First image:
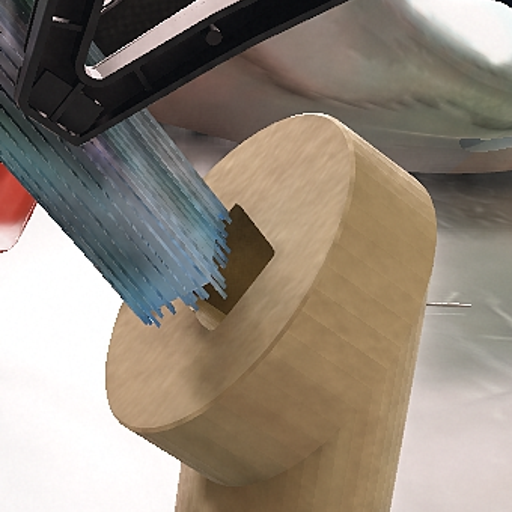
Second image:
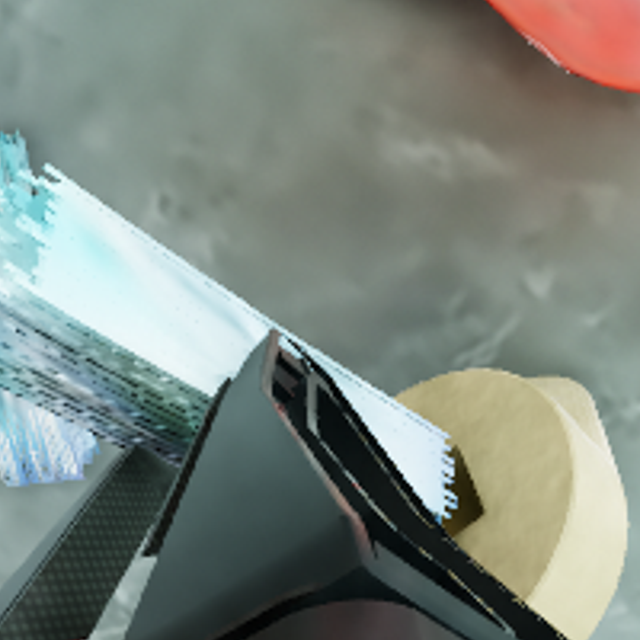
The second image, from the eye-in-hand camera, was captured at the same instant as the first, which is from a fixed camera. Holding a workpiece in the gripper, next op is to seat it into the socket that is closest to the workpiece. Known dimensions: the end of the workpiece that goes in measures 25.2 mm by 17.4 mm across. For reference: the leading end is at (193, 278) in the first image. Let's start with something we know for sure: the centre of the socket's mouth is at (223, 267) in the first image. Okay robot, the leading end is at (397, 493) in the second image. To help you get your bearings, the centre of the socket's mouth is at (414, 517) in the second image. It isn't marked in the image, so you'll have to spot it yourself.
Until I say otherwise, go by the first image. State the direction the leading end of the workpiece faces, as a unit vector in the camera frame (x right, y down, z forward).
[0.51, 0.69, 0.51]

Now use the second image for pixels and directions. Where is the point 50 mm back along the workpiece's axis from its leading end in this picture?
(225, 404)

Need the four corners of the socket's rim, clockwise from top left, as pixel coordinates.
(350, 520), (456, 443), (487, 512), (370, 592)

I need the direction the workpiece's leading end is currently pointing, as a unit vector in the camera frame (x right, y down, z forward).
[0.57, 0.54, 0.62]

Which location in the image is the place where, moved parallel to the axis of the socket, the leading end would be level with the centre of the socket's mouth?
(408, 501)

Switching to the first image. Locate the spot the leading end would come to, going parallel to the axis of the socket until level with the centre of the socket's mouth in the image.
(207, 287)

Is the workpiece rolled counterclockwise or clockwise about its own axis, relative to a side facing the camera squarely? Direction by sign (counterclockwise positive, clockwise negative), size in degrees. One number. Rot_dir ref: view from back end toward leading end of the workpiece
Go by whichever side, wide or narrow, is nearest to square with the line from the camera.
-26

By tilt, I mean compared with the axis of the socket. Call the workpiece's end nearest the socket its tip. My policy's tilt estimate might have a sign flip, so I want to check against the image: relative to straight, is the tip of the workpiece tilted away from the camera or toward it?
The tip is tilted away from the camera.

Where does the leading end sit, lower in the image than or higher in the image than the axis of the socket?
Lower

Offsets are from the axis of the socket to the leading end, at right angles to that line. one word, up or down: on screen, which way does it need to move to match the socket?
up

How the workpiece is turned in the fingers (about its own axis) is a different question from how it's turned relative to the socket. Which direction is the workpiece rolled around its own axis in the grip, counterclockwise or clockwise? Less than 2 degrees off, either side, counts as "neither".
Clockwise

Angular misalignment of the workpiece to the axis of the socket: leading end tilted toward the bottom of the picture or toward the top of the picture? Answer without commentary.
Down

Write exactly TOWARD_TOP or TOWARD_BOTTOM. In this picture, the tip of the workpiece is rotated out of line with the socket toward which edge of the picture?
TOWARD_BOTTOM

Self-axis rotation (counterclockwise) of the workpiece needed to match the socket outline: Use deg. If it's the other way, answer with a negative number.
+23

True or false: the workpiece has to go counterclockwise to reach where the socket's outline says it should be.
True.
